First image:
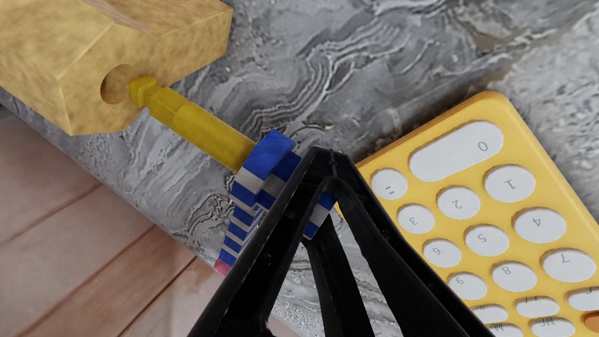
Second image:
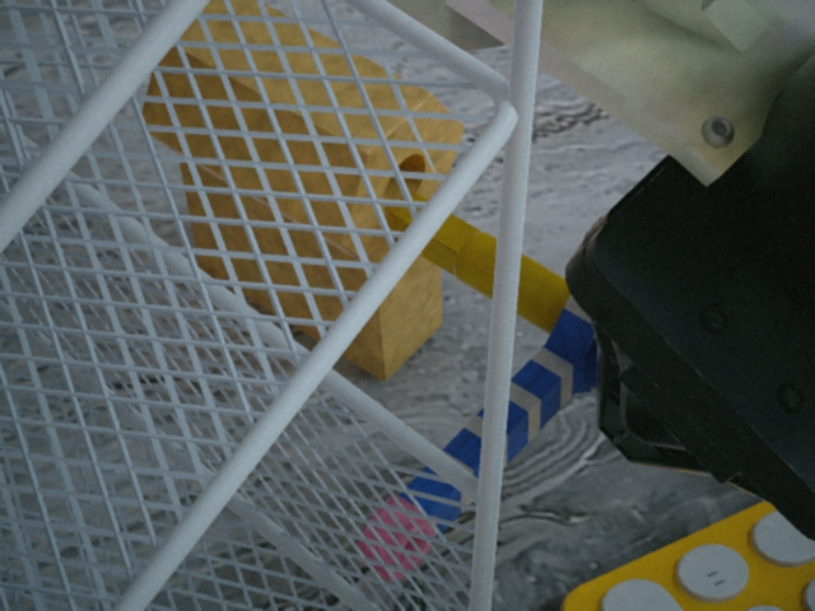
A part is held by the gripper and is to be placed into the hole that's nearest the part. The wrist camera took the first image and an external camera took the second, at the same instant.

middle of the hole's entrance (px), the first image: [119, 84]
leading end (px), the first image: [135, 85]
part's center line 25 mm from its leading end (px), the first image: [193, 123]
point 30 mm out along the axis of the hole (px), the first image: [192, 133]
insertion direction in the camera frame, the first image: [-0.83, -0.54, 0.12]
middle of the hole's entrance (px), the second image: [404, 184]
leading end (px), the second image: [396, 211]
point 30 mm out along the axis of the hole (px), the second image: [514, 246]
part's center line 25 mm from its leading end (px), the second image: [486, 264]
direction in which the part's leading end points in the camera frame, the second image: [-0.77, -0.48, 0.42]
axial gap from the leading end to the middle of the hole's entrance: 0.1 mm
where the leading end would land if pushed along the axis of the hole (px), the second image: [396, 211]
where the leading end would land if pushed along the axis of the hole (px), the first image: [135, 84]

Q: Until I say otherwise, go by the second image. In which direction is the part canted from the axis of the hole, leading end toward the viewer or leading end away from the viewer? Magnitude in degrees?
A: 0°

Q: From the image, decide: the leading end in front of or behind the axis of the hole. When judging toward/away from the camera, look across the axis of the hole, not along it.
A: behind

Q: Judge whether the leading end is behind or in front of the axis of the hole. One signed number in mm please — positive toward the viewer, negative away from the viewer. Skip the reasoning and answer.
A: -3.3

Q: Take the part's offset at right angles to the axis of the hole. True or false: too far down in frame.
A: True

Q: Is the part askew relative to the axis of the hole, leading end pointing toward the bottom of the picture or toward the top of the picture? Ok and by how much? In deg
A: 1° up

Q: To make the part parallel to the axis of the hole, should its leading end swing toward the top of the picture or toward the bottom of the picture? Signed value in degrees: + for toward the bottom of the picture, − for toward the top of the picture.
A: 1
